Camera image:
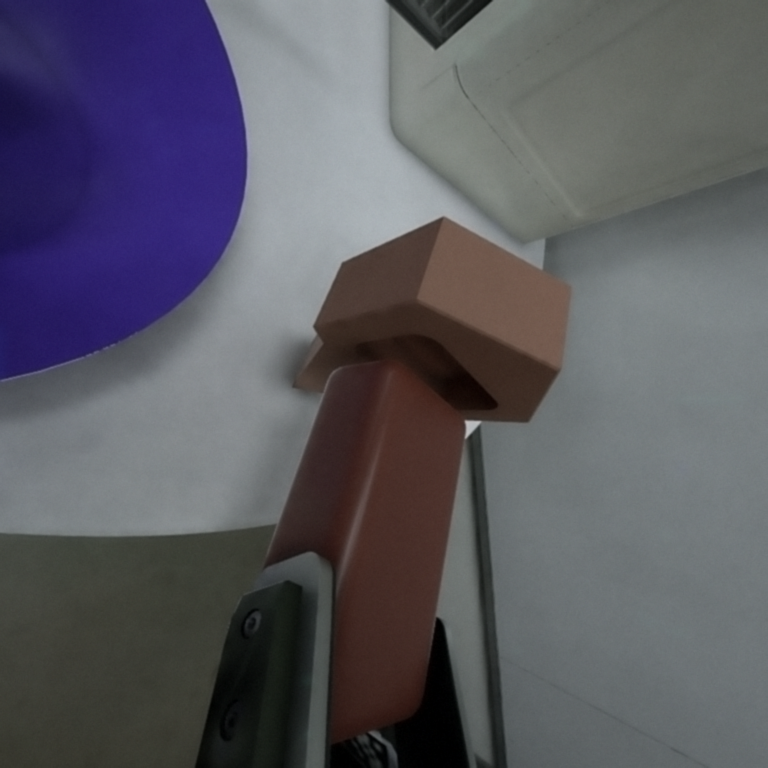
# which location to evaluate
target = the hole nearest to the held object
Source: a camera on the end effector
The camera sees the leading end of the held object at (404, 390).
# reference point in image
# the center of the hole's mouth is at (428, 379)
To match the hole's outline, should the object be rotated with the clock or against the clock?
against

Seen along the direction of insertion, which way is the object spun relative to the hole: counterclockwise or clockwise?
It's spun clockwise.

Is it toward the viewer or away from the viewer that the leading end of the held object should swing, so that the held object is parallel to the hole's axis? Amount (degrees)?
Toward, 1°

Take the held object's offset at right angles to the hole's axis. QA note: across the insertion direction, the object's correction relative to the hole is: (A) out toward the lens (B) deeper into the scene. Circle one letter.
B

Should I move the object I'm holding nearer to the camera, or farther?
I should move it farther.

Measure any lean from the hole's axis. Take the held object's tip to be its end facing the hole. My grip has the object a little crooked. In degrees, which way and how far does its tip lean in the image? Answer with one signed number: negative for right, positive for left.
3°

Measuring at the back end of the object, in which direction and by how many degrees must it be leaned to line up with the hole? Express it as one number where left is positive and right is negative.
+3°

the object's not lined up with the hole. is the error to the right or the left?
to the left
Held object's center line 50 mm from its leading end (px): (370, 523)
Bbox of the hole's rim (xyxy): [345, 330, 505, 410]
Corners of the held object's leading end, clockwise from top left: (338, 363), (397, 354), (464, 413), (409, 414)
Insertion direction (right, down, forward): [0.30, -0.88, 0.36]
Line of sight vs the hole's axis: 66°
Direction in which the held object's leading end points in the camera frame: [0.25, -0.89, 0.38]
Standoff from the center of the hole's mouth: 9.0 mm
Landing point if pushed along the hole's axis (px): (410, 370)
